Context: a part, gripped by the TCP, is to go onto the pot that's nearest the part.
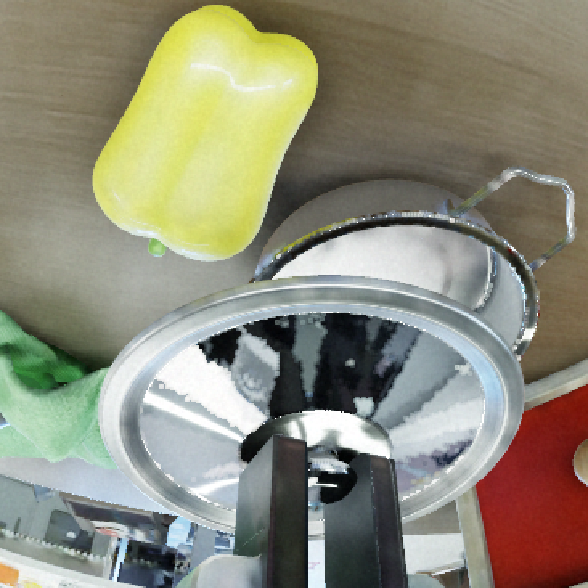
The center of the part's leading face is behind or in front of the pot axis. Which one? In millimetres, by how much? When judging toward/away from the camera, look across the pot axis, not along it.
in front, 19.0 mm

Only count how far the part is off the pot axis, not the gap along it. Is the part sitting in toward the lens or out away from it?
in

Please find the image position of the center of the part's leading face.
(314, 442)

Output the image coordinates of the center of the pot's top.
(389, 345)

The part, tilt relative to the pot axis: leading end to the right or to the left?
left

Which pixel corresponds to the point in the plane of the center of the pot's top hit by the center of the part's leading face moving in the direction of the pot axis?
(313, 310)

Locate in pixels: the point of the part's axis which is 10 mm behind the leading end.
(316, 478)

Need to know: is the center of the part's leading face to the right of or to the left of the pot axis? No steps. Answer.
left

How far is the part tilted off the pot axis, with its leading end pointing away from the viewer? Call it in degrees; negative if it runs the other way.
5

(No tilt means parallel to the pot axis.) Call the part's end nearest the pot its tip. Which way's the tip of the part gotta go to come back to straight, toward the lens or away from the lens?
Toward

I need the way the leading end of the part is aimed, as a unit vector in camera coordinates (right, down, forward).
[-0.02, -0.53, 0.85]

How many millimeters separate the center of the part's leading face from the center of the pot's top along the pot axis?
44.1 mm

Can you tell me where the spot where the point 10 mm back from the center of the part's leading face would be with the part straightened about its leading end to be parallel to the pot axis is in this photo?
(314, 481)
